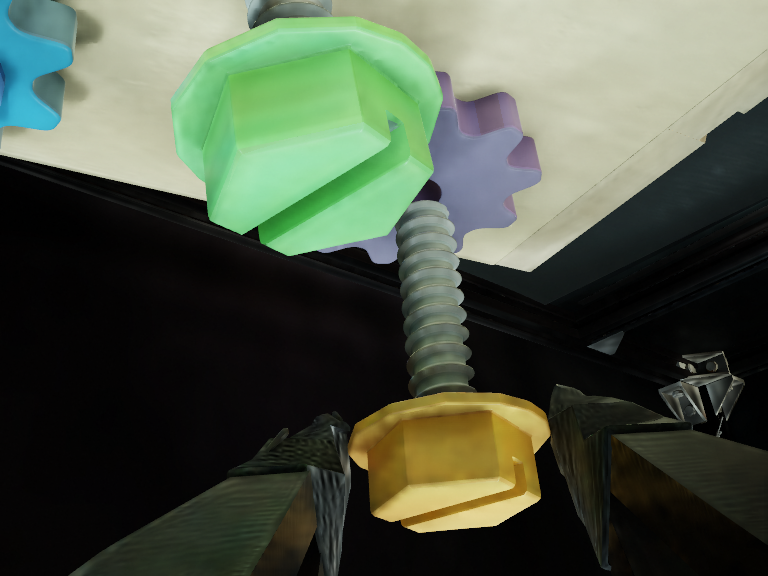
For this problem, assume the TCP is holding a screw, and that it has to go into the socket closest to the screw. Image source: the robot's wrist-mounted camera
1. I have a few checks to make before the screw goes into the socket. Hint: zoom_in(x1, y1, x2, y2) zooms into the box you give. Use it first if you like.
zoom_in(260, 90, 630, 460)
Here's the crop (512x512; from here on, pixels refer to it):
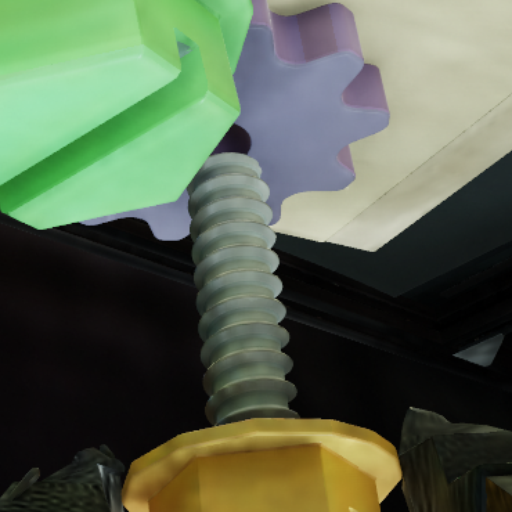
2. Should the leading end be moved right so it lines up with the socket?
No
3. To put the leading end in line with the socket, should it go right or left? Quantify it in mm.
2.0 mm left
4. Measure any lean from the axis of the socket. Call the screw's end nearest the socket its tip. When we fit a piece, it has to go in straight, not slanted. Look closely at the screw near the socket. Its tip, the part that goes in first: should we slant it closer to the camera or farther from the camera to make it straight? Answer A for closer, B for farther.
A
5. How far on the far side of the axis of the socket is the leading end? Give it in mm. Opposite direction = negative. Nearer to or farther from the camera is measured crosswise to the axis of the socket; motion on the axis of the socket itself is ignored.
-0.2
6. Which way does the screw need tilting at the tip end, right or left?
Left
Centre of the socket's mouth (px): x=205, y=148
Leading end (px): x=223, y=173
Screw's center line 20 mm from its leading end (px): x=236, y=290
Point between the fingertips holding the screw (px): x=254, y=448
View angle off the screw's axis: 52°
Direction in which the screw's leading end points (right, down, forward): [-0.06, -0.84, 0.54]
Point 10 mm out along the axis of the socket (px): x=213, y=206
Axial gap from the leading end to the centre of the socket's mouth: 4.9 mm
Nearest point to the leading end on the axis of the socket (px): x=209, y=176
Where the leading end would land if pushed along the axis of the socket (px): x=219, y=145
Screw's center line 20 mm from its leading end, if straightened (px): x=241, y=295
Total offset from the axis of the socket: 2.0 mm
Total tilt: 5°
